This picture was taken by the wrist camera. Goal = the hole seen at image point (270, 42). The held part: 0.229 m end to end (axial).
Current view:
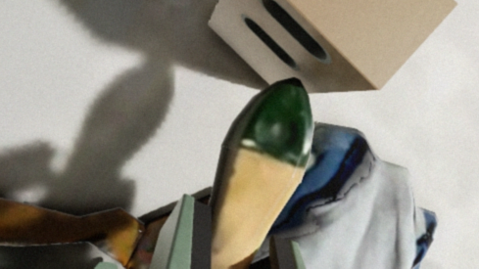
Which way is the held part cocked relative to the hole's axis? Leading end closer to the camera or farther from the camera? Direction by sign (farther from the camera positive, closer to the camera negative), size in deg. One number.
+7
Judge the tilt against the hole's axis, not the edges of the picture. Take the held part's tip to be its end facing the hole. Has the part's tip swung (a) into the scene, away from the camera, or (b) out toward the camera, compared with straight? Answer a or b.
a
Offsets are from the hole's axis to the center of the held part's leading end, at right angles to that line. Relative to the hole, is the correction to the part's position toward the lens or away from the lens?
Toward the lens
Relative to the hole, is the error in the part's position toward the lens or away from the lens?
Away from the lens
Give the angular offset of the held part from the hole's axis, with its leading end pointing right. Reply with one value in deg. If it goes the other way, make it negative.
-19
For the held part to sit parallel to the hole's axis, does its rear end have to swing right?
No
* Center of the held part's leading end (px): (296, 79)
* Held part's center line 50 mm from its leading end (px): (252, 184)
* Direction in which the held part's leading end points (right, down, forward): [0.41, -0.89, 0.22]
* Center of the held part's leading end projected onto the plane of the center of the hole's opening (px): (300, 75)
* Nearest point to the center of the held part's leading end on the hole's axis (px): (266, 47)
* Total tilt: 20°
